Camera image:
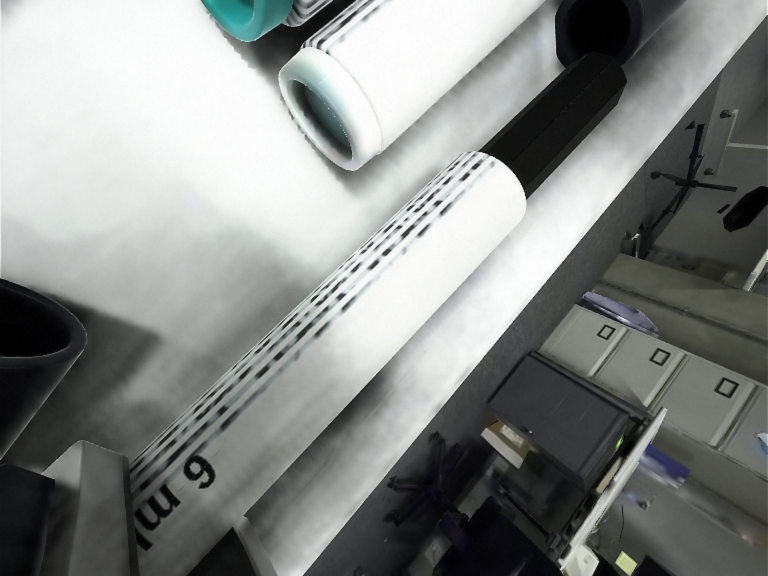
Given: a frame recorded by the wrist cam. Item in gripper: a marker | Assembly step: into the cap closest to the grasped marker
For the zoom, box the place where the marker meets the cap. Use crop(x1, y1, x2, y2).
crop(440, 0, 740, 300)
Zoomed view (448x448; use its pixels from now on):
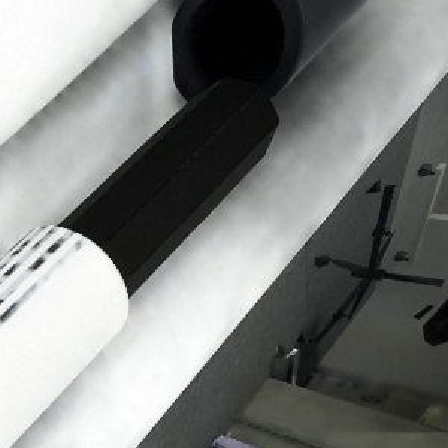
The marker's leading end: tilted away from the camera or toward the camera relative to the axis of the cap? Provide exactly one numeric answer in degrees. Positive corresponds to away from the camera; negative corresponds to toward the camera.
1.4
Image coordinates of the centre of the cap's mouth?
[230, 47]
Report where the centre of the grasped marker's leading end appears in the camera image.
[228, 126]
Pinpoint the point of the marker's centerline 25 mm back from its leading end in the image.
[129, 224]
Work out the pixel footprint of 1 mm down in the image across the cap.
6.7
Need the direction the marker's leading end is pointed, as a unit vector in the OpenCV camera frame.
[0.69, -0.68, 0.23]
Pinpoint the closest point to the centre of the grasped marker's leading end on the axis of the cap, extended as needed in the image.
[197, 77]
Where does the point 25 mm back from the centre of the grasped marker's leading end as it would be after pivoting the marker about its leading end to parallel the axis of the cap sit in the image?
[125, 225]
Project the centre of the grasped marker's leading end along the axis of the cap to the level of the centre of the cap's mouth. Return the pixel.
[260, 96]
